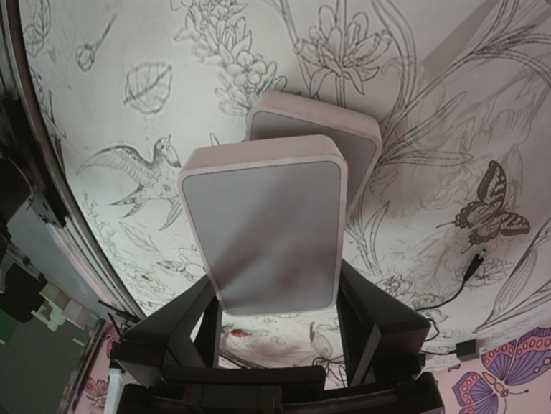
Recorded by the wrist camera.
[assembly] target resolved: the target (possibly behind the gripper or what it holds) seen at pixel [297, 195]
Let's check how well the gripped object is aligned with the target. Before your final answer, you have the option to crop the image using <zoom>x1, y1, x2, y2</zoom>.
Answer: <zoom>150, 0, 470, 320</zoom>
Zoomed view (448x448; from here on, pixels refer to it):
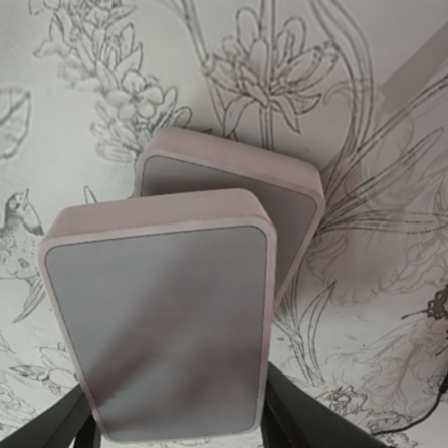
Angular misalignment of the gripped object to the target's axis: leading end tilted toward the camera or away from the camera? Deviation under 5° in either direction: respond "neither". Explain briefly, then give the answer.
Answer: If it were straight, the gripped object would be seen about 52° from end-on
It's seen about 39° from end-on
Its rear end leans 52 - 39 = 13° toward the camera, so its leading end points away from the camera
So: away
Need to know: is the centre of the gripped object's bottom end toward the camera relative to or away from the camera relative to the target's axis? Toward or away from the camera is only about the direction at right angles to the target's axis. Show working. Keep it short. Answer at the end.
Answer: Leading end at x=169, y=319, target at x=206, y=273
Gap along the axis ≈ 23.5 mm
Pushed straight on, it lands at x=182, y=276
Its miss has a component of 9.8 px away from the camera
Scale that way ≈ 1.74 px/mm
Offset = 9.8 / 1.74 = 5.6 mm
So: away
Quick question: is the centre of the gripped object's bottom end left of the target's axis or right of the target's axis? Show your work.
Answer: Leading end at x=169, y=319, target at x=206, y=273
Gap along the axis ≈ 23.5 mm
Pushed straight on, it lands at x=182, y=276
Its miss has a component of 22.5 px left
Scale that way ≈ 2.43 px/mm
Offset = 22.5 / 2.43 = 9.3 mm
So: left
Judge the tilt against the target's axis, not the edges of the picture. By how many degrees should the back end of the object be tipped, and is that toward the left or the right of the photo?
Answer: 12°, toward the left.
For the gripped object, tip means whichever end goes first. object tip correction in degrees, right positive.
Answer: 12
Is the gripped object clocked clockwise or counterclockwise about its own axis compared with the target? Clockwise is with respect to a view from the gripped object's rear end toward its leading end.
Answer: counterclockwise
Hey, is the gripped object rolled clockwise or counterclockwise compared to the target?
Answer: counterclockwise
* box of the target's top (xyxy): [122, 141, 334, 359]
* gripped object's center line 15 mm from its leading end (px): x=169, y=346
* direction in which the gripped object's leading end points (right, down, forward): [-0.03, -0.57, 0.82]
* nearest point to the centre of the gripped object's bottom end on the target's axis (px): x=195, y=316
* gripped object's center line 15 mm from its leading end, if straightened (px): x=159, y=351
